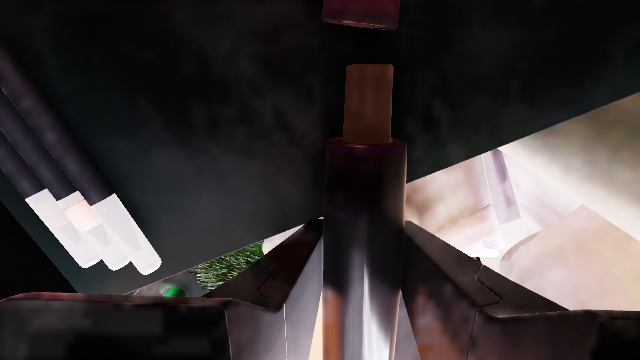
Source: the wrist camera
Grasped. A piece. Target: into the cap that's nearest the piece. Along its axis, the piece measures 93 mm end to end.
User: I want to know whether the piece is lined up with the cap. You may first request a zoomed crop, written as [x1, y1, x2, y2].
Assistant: [240, 0, 510, 270]
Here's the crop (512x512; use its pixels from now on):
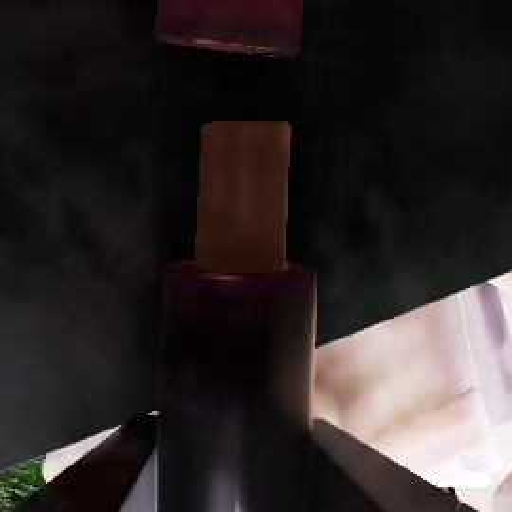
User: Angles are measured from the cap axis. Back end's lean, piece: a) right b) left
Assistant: a
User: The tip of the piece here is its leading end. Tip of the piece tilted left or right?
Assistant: Left
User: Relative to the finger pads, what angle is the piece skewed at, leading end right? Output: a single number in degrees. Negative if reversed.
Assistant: 0.1
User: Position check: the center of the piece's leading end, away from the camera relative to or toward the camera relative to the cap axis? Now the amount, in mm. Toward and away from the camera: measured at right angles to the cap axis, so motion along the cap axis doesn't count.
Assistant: Can't tell exactly from this view: somewhere between 7.0 mm toward and 8.0 mm away. I'd look again from closer, or from another side.
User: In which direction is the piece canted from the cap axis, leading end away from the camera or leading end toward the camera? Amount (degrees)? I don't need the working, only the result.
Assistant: Away, 4.7°
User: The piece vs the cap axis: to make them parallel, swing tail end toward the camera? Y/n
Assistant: No
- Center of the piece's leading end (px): x=245, y=122
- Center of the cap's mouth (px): x=225, y=47
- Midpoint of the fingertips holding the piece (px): x=217, y=446
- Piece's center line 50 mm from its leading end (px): x=232, y=466
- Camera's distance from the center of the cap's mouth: 9.5 cm
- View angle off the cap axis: 86.6°
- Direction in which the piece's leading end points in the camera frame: [0.00, -0.96, -0.27]
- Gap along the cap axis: 8.9 mm
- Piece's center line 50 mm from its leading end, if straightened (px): x=194, y=450
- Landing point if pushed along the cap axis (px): x=257, y=49
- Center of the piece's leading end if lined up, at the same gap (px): x=215, y=118
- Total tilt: 8.3°
